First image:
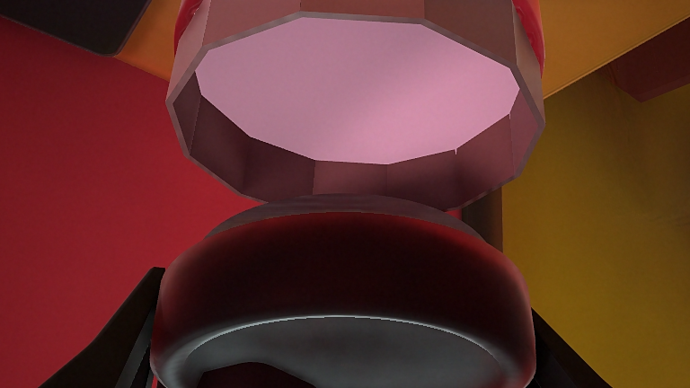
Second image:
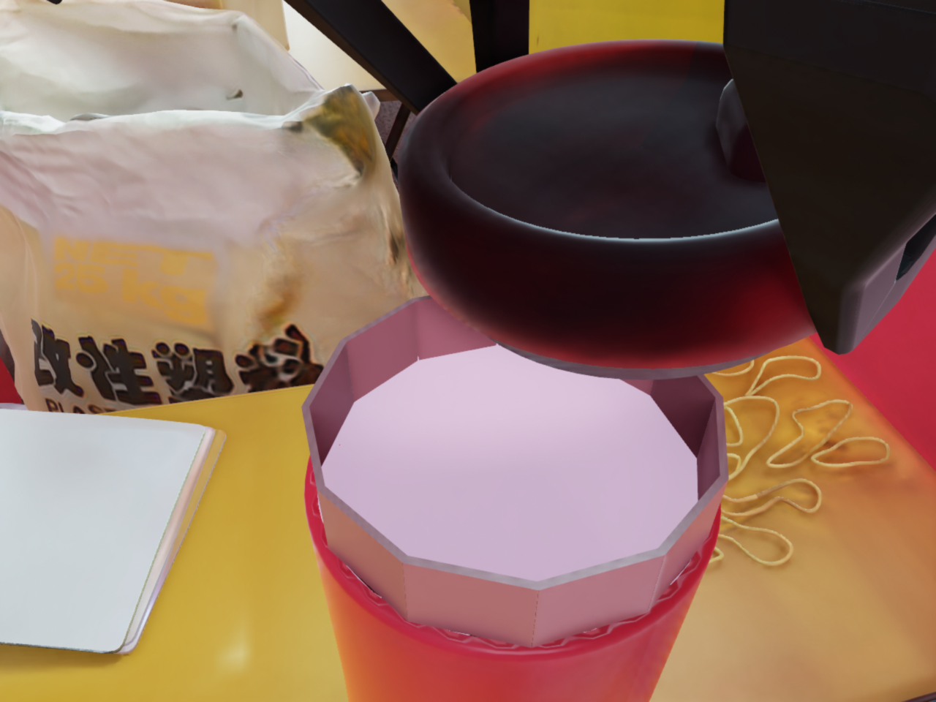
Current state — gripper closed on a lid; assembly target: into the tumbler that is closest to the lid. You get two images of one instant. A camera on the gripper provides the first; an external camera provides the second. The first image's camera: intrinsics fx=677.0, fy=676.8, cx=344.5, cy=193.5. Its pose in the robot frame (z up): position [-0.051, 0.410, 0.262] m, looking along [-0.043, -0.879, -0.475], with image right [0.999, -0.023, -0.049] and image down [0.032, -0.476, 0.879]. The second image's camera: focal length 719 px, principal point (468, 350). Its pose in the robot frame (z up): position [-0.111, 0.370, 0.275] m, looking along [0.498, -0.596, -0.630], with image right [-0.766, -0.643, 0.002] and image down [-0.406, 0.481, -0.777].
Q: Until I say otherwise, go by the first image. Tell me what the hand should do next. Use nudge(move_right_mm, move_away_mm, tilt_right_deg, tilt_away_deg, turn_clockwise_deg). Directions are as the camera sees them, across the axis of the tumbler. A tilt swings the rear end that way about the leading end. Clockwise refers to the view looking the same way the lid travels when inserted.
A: nudge(0.6, -33.3, -1, 5, 0)

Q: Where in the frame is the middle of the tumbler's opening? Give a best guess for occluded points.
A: (353, 140)

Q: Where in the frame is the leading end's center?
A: (344, 275)

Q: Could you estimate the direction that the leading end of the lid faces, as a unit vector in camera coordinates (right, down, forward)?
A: [0.02, -0.83, 0.56]

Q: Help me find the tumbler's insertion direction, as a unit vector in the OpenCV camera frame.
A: [0.05, -0.88, 0.47]

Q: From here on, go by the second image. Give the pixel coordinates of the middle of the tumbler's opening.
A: (514, 402)

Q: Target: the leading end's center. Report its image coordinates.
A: (628, 252)

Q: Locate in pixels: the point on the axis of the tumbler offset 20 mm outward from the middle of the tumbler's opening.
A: (519, 315)

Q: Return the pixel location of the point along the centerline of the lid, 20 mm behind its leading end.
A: (636, 159)

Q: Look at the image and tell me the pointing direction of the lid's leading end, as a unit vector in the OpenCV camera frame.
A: [0.08, 0.74, 0.67]

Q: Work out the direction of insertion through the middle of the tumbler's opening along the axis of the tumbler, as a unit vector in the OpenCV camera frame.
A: [0.00, 0.78, 0.63]

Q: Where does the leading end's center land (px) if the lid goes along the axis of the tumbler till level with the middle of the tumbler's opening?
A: (616, 324)

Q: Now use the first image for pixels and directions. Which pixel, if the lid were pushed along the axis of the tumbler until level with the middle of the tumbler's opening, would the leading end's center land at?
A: (347, 211)

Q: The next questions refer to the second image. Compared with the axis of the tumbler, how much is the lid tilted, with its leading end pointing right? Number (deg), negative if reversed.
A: +4

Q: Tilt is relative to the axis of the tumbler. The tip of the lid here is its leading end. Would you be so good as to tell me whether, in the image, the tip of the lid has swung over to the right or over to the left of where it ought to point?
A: It has swung 4° over to the right.
